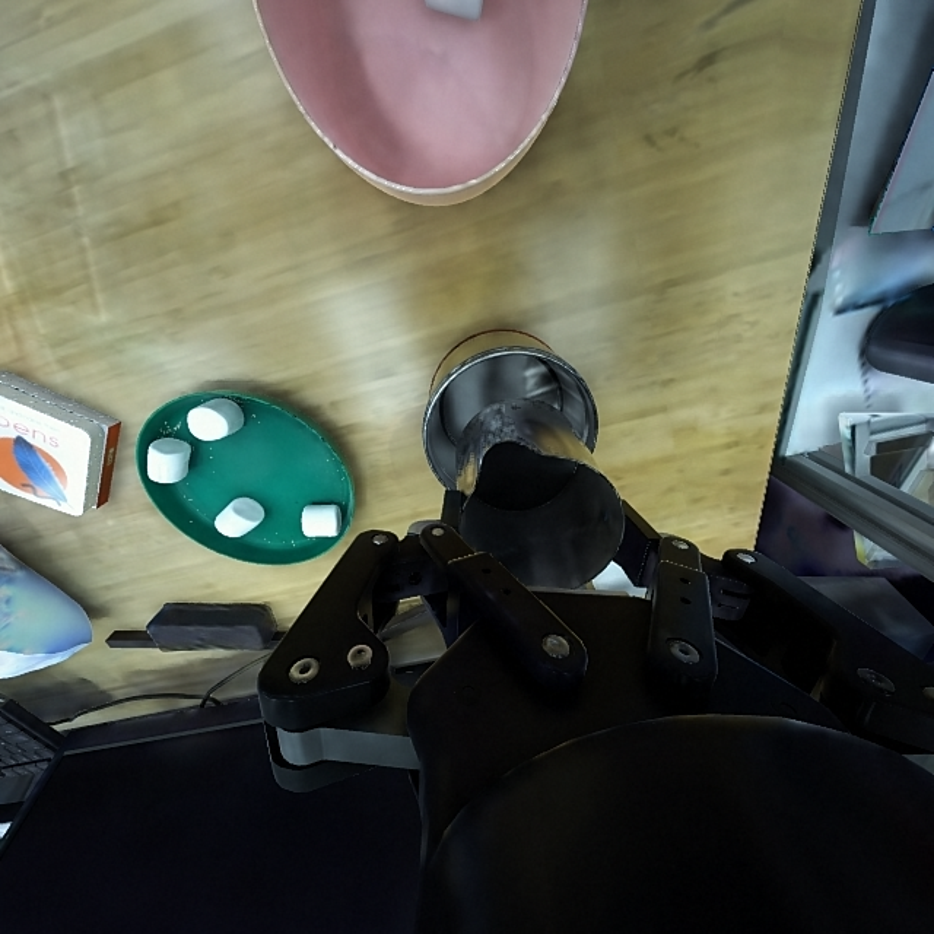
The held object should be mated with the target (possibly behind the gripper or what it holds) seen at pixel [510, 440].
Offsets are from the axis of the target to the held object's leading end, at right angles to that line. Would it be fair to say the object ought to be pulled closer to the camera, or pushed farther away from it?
pulled
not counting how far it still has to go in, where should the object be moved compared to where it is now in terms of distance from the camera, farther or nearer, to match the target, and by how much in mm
nearer, 10.0 mm
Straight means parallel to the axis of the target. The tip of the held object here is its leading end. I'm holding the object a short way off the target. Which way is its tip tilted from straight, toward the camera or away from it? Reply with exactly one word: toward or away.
away
